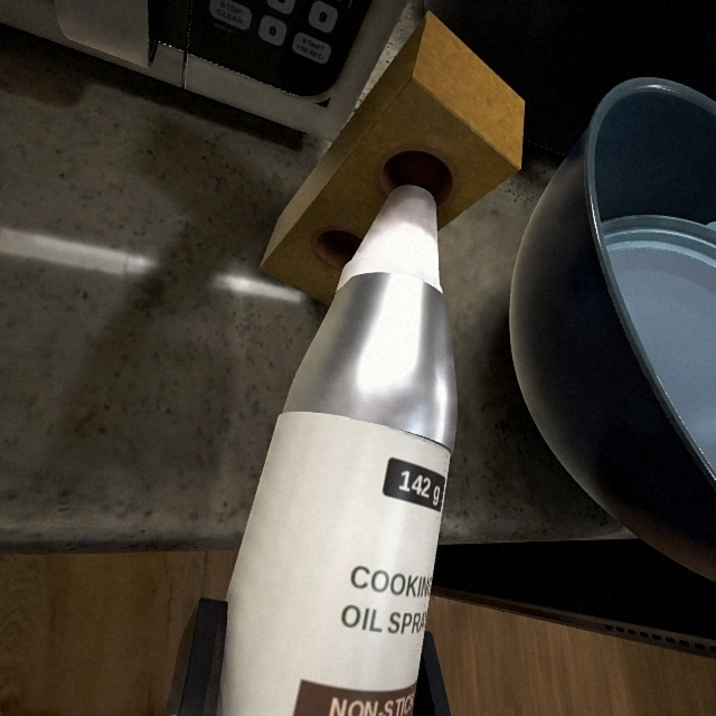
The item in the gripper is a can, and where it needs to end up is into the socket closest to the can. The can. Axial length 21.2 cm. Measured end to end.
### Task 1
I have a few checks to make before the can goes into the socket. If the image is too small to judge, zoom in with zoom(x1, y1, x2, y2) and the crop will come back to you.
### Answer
zoom(270, 150, 550, 430)
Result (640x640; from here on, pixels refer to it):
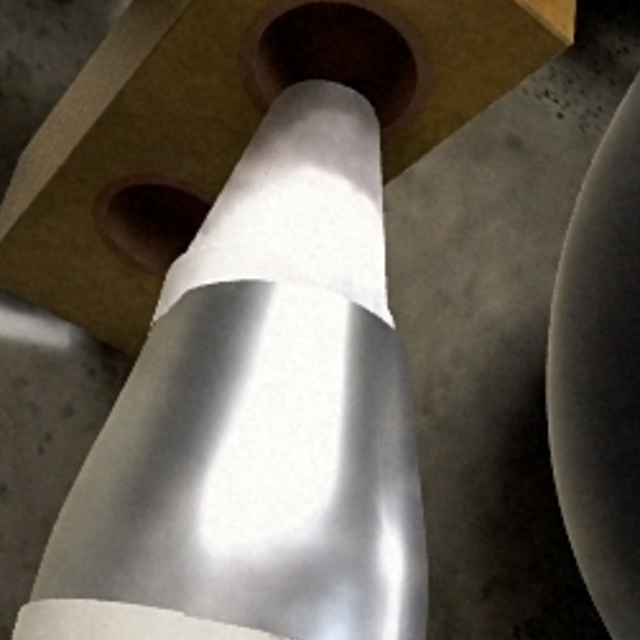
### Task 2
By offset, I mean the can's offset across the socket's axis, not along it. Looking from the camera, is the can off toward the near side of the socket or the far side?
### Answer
Far side
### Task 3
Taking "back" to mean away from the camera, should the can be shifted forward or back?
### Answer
forward
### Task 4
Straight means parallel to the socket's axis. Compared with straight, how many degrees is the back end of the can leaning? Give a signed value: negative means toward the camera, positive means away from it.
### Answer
+7°
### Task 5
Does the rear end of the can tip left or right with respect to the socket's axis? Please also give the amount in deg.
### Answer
left, 1 degree
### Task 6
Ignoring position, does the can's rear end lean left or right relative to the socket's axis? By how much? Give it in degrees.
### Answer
left, 1 degree
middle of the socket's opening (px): (334, 74)
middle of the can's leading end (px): (326, 109)
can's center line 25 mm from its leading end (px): (298, 236)
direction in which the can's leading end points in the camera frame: [0.22, -0.92, 0.34]
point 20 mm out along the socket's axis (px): (316, 162)
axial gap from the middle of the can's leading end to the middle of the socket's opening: 6.3 mm
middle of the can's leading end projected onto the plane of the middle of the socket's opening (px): (332, 83)
